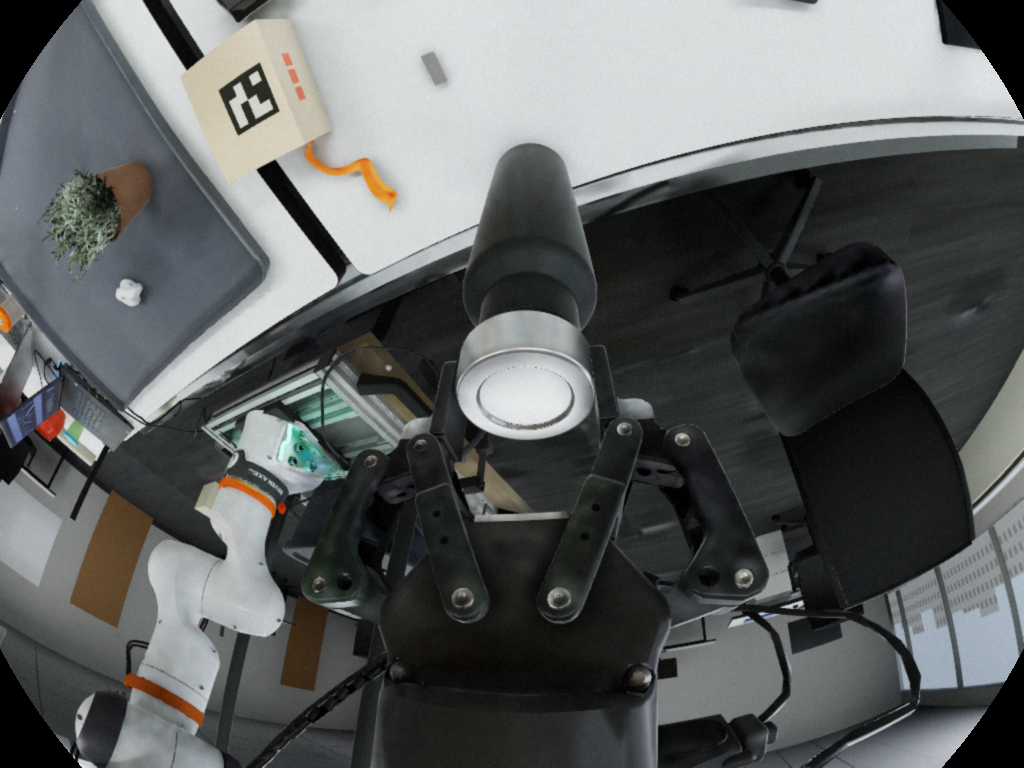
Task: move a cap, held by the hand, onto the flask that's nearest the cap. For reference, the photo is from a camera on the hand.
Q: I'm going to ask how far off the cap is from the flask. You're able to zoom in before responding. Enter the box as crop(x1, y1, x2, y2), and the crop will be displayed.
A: crop(430, 230, 650, 450)
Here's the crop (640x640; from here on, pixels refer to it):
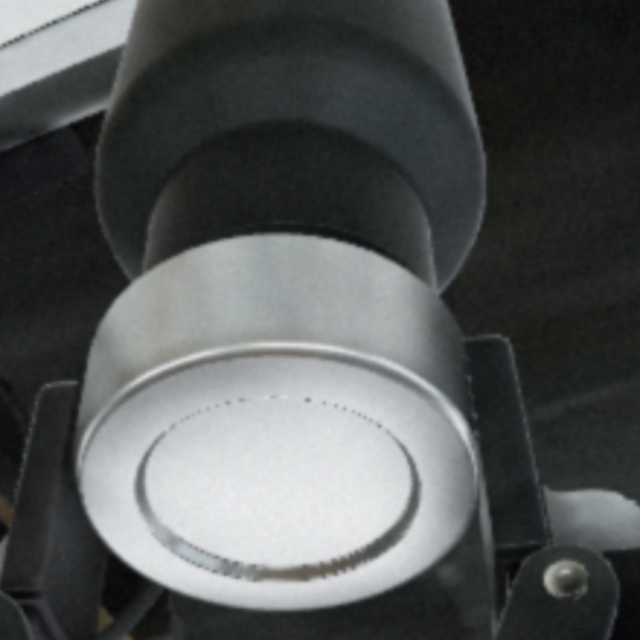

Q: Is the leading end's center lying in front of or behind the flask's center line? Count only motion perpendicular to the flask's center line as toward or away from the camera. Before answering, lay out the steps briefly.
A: Leading end at (279, 384), flask at (287, 348)
Gap along the axis ≈ 10.5 mm
Pushed straight on, it lands at (280, 336)
Its miss has a component of 11.3 px toward the viewer
Scale that way ≈ 4.81 px/mm
Offset = 11.3 / 4.81 = 2.3 mm
=> in front

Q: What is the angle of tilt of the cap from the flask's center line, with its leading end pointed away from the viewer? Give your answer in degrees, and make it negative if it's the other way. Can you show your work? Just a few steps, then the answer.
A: Leading end at (279, 384)
20 mm back along its center line: (278, 488)
If it were straight, that would be at (277, 486)
The difference has a component of 1.2 px away from the viewer
At about 4.84 px/mm, that's 1.2 / 4.84 = 0.2 mm
Its tail end leans asin(0.2 / 20) = 1° that way, so its leading end points toward the viewer
=> -1

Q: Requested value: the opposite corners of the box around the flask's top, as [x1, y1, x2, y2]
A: [131, 221, 443, 455]

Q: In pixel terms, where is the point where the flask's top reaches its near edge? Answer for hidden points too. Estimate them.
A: (290, 220)
